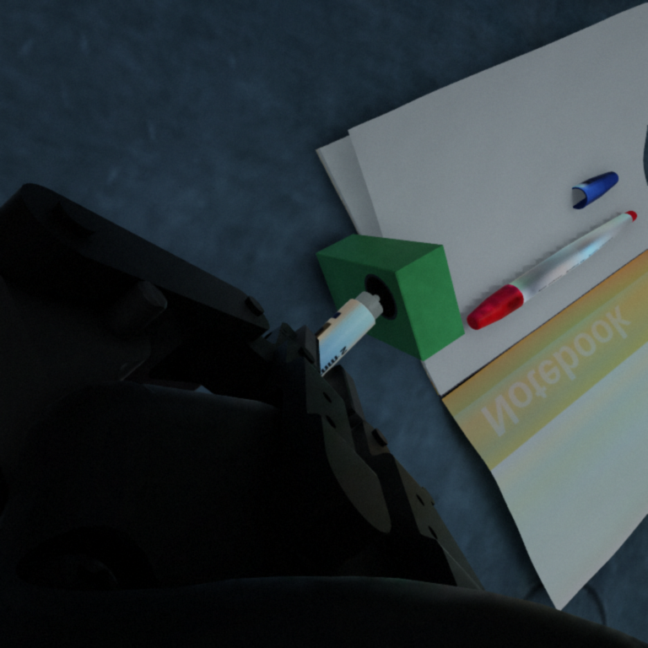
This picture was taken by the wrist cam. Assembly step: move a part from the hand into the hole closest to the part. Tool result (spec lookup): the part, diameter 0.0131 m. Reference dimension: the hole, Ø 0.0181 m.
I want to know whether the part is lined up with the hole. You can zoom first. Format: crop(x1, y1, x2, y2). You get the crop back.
crop(290, 230, 470, 410)
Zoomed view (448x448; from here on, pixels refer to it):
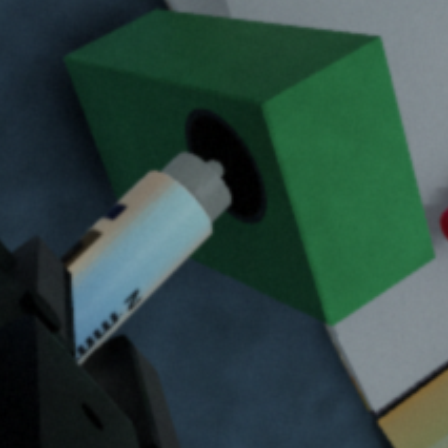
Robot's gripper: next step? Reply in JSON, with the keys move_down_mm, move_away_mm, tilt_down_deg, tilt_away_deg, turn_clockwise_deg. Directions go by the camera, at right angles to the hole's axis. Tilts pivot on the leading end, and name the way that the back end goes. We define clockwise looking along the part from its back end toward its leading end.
{"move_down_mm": 0.8, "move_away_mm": 7.6, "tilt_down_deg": -13, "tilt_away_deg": -3, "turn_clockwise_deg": 0}
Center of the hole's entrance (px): x=224, y=167
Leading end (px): x=220, y=164
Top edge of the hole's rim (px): x=196, y=118
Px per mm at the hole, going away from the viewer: 2.7
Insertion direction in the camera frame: [0.83, -0.48, 0.30]
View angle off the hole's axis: 65°
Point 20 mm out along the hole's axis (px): x=122, y=226
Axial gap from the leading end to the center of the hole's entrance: 0.4 cm
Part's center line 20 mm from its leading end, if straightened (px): x=112, y=226
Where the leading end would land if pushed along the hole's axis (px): x=240, y=151
